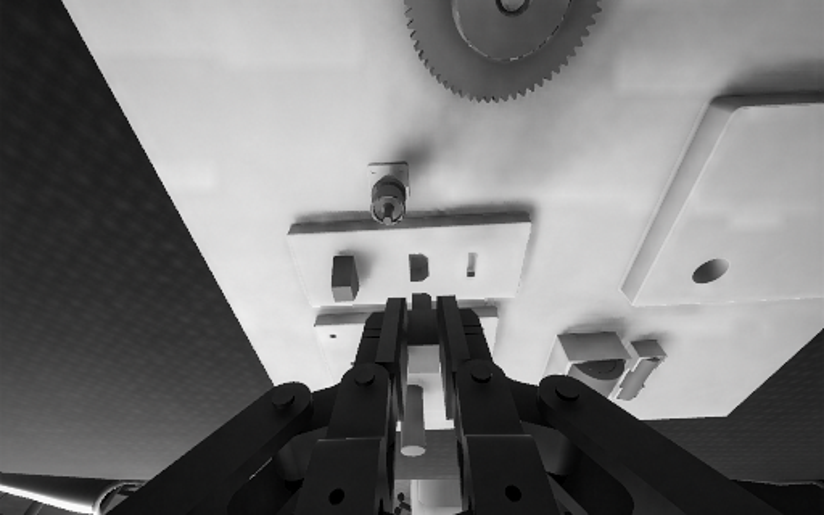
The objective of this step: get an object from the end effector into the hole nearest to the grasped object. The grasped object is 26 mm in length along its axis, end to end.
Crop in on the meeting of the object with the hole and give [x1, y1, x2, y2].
[320, 200, 520, 400]
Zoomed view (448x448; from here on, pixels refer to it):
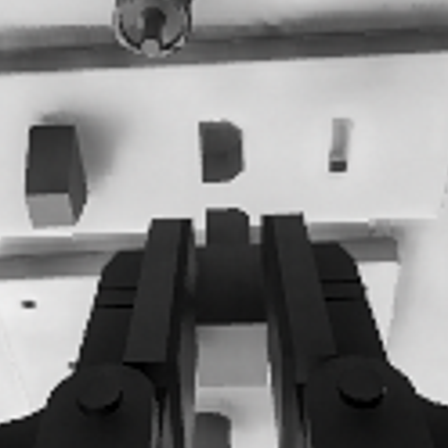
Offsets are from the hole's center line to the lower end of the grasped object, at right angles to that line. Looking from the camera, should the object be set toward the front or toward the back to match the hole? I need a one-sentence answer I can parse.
It should be set toward the back.
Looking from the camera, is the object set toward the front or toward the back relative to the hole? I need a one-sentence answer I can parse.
It is set toward the front.
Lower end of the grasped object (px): (228, 235)
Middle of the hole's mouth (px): (222, 152)
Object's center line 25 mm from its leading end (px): (232, 351)
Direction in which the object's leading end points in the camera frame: [0.00, -0.70, 0.72]
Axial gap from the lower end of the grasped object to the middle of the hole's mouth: 29.9 mm
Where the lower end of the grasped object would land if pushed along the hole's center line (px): (221, 139)
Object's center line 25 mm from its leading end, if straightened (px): (235, 343)
